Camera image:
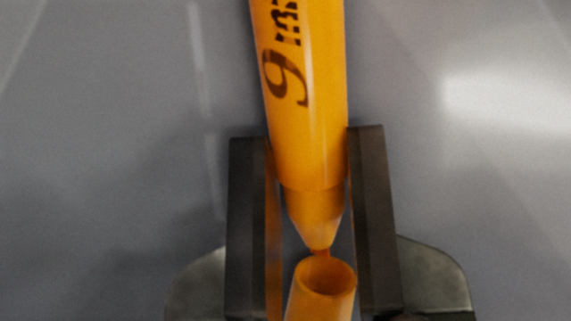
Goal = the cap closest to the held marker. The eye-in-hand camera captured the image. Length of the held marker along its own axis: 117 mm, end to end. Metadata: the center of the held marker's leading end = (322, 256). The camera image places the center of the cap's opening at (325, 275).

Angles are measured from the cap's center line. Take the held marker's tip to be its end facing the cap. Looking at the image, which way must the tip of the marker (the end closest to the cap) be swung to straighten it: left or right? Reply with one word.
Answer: left
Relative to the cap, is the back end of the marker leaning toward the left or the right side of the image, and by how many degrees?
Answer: Toward the left side, 11.4 degrees
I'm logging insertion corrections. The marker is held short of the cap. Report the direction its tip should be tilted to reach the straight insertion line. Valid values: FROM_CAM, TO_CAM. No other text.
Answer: TO_CAM
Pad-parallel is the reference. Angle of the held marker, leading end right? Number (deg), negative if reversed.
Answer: -0.3
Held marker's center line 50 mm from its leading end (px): (305, 71)
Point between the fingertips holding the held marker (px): (310, 153)
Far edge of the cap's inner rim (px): (328, 258)
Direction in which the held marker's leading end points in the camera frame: [0.11, 0.84, 0.54]
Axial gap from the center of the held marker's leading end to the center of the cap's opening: 5.8 mm
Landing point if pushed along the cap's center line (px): (319, 273)
